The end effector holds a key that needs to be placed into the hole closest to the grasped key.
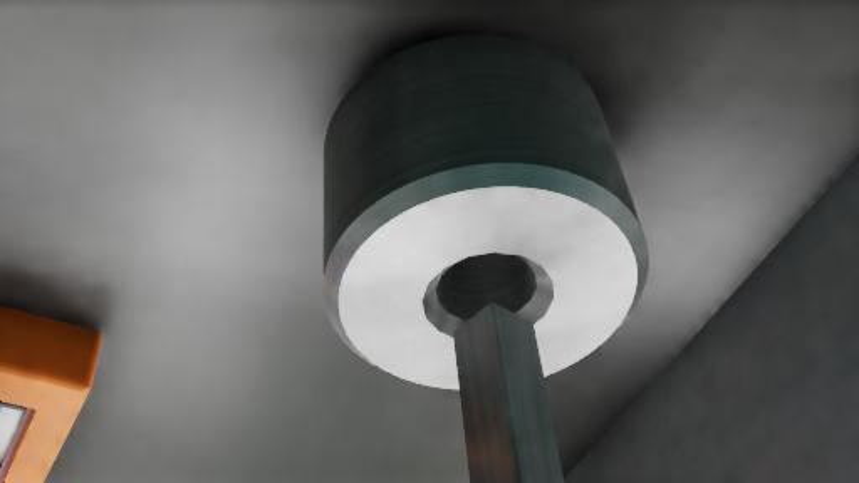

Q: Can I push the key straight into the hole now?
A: Yes. It's lined up and straight, so slide it straight in.

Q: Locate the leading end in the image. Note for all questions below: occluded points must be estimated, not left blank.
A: [492, 326]

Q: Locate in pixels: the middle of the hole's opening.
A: [488, 299]

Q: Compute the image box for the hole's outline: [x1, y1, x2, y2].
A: [426, 256, 549, 339]

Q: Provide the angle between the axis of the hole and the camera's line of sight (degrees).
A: 49°

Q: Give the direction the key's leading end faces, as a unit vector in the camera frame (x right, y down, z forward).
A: [-0.07, -0.71, 0.70]
